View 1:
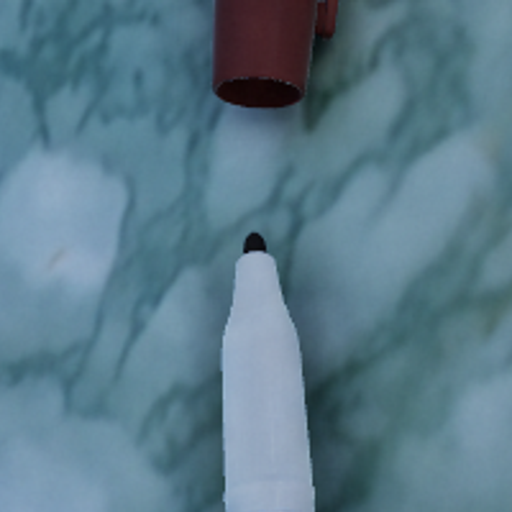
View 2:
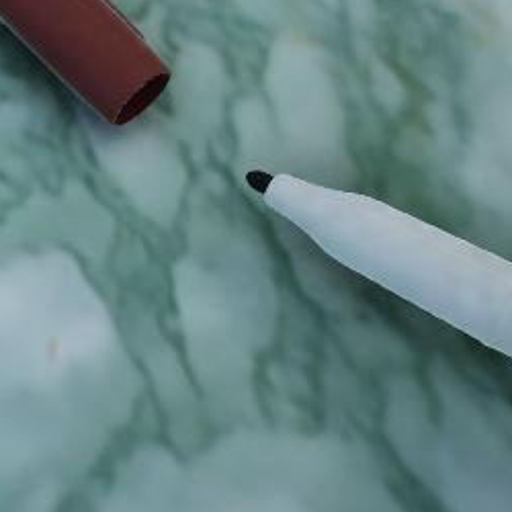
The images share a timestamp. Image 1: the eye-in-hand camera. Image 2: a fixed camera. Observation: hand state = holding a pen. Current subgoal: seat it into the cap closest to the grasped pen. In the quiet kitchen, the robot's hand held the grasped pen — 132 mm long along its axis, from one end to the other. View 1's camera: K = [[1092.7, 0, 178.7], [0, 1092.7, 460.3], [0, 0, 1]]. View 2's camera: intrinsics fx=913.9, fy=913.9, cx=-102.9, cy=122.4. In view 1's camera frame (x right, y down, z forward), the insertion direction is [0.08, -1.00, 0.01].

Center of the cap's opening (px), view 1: (258, 93)
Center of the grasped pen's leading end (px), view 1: (253, 232)
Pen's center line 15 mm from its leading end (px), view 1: (261, 359)
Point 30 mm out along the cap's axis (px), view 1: (238, 361)
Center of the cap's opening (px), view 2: (142, 99)
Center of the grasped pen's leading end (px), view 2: (246, 174)
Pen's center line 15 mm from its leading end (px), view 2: (367, 236)
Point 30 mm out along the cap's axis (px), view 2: (319, 272)
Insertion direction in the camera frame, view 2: [-0.59, -0.70, 0.40]
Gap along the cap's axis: 16 mm
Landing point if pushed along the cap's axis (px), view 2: (153, 84)
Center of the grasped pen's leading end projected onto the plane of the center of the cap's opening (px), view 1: (265, 84)

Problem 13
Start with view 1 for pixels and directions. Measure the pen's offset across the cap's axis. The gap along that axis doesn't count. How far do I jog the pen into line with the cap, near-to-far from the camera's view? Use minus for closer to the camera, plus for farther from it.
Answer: +3 mm

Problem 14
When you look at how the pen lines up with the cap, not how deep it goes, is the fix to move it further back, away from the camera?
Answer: Yes

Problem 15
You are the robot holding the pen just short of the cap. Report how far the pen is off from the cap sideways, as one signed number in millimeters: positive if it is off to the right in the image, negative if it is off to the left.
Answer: +1 mm

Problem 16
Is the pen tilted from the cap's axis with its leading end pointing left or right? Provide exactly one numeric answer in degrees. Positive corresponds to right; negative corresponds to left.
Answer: -7

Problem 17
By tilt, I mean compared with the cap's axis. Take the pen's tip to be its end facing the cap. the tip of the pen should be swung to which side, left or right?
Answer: right

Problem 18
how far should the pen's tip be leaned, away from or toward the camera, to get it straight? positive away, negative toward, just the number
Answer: -18°

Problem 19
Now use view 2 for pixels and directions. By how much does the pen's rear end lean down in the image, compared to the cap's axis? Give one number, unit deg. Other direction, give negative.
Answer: -17

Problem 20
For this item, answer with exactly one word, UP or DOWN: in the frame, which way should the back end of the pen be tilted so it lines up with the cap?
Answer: DOWN

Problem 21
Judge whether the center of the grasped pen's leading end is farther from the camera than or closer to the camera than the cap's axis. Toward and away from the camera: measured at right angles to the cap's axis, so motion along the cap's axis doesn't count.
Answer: Closer

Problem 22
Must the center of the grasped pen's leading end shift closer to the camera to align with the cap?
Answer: No
